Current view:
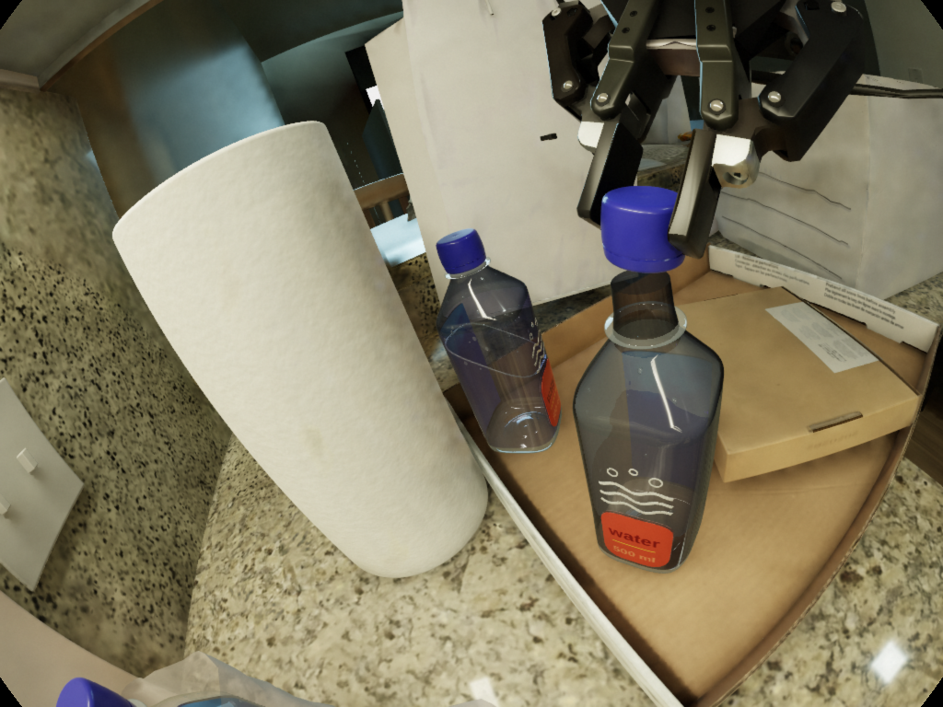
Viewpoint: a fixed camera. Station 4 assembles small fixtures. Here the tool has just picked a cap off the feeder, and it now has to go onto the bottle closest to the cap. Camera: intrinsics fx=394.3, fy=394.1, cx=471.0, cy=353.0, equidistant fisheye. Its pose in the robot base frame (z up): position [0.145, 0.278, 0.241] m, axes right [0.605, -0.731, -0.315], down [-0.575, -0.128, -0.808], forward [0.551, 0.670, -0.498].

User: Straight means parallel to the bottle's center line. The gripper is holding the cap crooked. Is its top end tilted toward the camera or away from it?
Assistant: toward
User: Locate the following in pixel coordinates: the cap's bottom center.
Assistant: (644, 255)
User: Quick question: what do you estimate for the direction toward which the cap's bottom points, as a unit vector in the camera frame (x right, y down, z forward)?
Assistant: [0.19, 0.78, 0.60]
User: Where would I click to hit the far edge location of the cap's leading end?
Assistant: (642, 239)
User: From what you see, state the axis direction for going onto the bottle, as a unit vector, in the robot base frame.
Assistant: [0.00, 0.00, -1.00]
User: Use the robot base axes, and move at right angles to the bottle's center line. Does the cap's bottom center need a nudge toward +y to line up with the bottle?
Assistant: yes
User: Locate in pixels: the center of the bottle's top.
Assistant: (640, 279)
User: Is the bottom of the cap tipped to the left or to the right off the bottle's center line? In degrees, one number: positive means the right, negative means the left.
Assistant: -8.7
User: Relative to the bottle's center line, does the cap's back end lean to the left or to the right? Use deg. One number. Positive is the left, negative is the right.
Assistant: -8.7
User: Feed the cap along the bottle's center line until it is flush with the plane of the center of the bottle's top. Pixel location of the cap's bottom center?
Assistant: (647, 280)
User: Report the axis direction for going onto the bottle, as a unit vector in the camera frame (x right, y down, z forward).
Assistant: [0.31, 0.81, 0.50]
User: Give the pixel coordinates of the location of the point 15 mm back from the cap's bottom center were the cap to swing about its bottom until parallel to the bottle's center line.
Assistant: (638, 214)
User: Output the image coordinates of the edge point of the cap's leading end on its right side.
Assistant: (684, 256)
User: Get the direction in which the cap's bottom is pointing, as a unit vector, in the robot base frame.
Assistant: [0.00, 0.16, -0.99]
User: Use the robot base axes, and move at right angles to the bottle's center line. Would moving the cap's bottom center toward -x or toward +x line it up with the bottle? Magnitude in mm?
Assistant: -x, 0.1 mm
